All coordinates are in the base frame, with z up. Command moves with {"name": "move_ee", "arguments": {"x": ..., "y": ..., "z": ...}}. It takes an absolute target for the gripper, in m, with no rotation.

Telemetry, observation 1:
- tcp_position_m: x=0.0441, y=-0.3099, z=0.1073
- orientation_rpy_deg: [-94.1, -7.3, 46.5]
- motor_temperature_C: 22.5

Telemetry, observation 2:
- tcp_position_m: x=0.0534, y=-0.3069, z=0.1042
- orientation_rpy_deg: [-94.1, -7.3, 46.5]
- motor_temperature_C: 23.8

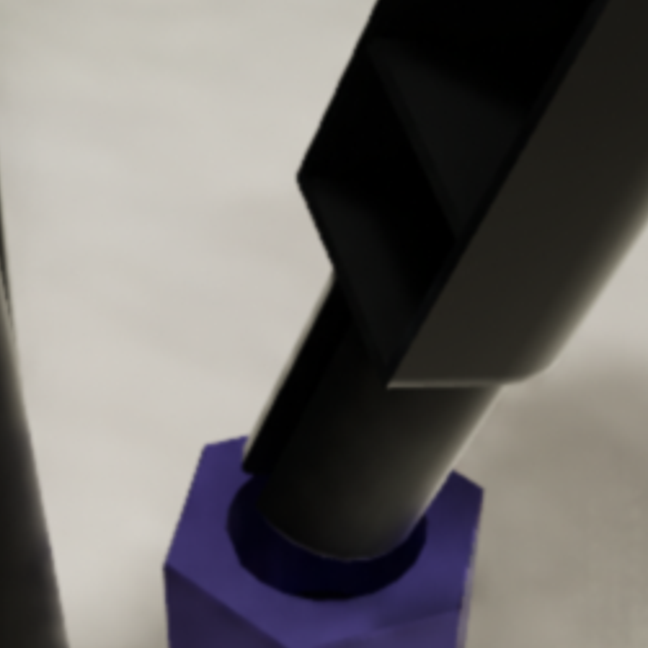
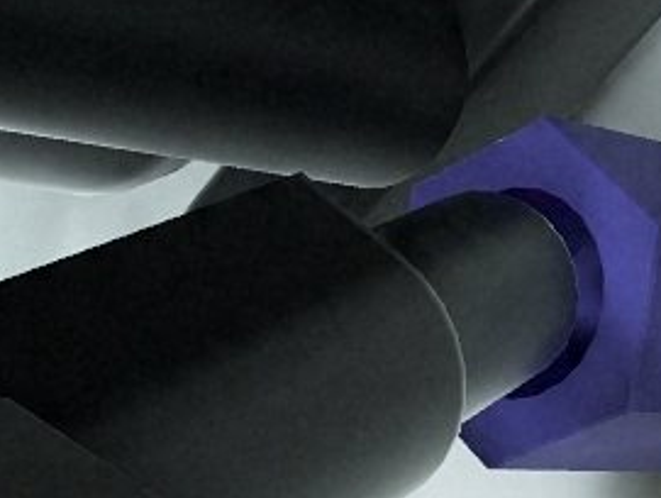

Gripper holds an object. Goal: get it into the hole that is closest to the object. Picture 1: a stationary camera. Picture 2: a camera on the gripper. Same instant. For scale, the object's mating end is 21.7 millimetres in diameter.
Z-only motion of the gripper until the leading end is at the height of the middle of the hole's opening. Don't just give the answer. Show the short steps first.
Now at x=0.0534, y=-0.3069, z=0.1042
Move by x=0.0000, y=0.0000, z=-0.0050
x: 0.0534 + 0.0000 = 0.0534
y: -0.3069 + 0.0000 = -0.3069
z: 0.1042 - 0.0050 = 0.0992
Final answer: {"name": "move_ee", "arguments": {"x": 0.0534, "y": -0.3069, "z": 0.0992}}

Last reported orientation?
[-94.1, -7.3, 46.5]

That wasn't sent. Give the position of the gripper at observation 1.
x=0.0441, y=-0.3099, z=0.1073
